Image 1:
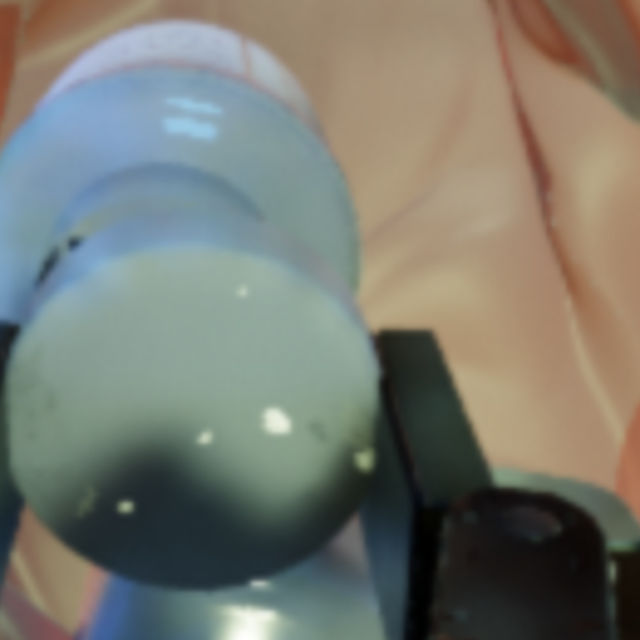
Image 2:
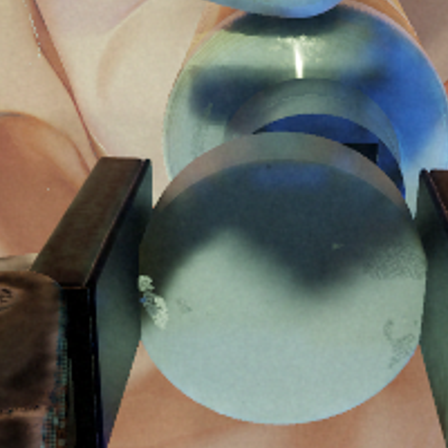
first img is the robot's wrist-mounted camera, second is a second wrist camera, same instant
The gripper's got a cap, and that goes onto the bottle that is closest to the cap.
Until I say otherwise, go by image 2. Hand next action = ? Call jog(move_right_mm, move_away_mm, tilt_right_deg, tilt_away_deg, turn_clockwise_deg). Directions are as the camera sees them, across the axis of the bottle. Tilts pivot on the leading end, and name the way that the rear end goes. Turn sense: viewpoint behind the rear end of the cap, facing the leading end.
jog(4.8, 0.5, 0, 3, 0)
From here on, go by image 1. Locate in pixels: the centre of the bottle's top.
(156, 318)
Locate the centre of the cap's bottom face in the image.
(192, 381)
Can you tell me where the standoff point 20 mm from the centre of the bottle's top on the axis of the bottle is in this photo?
(148, 377)
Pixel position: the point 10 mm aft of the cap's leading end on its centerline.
(191, 422)
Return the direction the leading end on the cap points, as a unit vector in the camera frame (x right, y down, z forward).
[0.07, -0.35, 0.93]
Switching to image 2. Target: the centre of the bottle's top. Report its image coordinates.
(312, 201)
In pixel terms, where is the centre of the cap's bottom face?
(282, 262)
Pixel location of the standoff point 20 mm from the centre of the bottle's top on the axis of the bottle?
(315, 263)
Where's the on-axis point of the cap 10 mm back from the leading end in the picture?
(281, 297)
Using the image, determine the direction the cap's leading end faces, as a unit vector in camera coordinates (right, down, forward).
[-0.03, -0.35, 0.94]
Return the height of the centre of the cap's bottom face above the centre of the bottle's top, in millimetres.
20.3 mm
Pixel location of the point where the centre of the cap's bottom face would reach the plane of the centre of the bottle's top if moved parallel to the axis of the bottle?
(282, 199)
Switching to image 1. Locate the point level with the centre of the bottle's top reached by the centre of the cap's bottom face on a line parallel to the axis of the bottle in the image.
(195, 320)
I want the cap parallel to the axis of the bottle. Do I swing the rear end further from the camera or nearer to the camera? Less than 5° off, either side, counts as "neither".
neither
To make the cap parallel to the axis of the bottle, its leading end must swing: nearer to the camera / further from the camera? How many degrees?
Further, 3°
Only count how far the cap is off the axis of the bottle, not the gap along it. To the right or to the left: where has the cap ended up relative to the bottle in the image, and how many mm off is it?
To the right, 4.8 mm
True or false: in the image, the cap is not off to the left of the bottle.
True
